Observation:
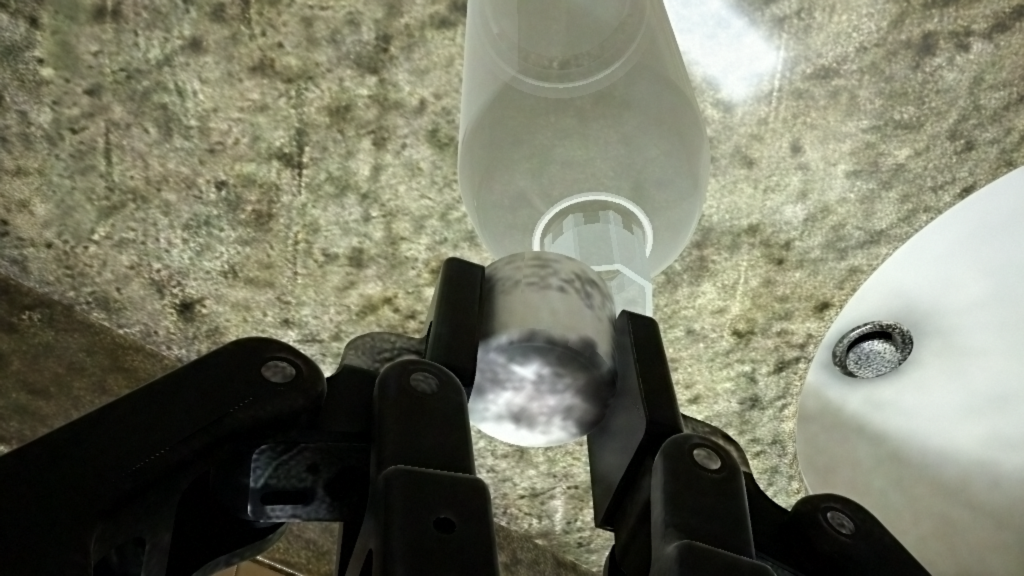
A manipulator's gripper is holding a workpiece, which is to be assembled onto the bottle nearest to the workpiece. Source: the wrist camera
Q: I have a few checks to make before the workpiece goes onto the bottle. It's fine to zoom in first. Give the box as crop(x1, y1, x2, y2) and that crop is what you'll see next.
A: crop(310, 80, 670, 440)
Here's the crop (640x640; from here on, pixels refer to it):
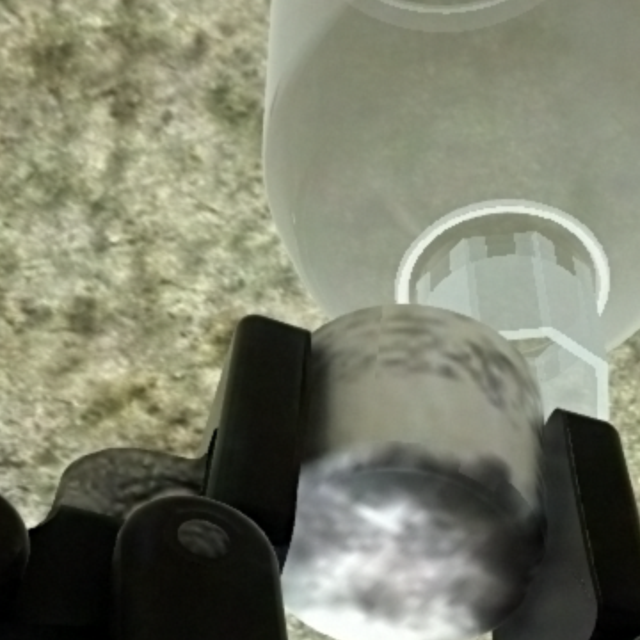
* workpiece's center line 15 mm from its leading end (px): (400, 511)
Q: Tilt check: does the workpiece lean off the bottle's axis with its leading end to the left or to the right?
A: right
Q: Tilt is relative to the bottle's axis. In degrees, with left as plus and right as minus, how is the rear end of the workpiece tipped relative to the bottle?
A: +4°
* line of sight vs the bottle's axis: 42°
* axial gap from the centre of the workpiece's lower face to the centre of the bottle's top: 16.4 mm
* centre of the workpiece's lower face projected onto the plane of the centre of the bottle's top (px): (403, 317)
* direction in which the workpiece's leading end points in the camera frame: [0.07, -0.61, 0.79]
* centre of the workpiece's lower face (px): (408, 414)
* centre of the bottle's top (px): (516, 401)
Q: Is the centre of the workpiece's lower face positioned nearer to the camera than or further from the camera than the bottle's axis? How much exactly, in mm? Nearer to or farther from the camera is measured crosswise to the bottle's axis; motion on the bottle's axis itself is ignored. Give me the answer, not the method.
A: nearer, 14.1 mm
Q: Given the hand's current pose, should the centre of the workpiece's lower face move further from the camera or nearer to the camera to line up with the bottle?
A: further
